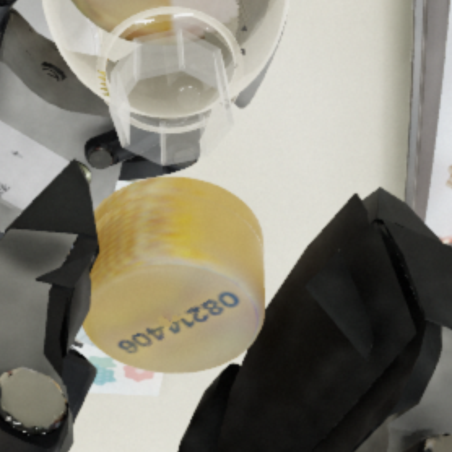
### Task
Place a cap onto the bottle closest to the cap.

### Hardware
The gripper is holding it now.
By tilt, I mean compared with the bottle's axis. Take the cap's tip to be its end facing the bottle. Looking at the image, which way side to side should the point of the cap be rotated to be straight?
Left
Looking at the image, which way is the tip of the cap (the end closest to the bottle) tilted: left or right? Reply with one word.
right
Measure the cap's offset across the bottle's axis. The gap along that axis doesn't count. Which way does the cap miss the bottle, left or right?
left
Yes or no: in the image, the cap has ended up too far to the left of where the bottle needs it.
Yes
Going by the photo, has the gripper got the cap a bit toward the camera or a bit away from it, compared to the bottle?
A bit away from the camera, 2.7 mm.
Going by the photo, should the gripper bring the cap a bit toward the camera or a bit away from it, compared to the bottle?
A bit toward the camera, 2.7 mm.
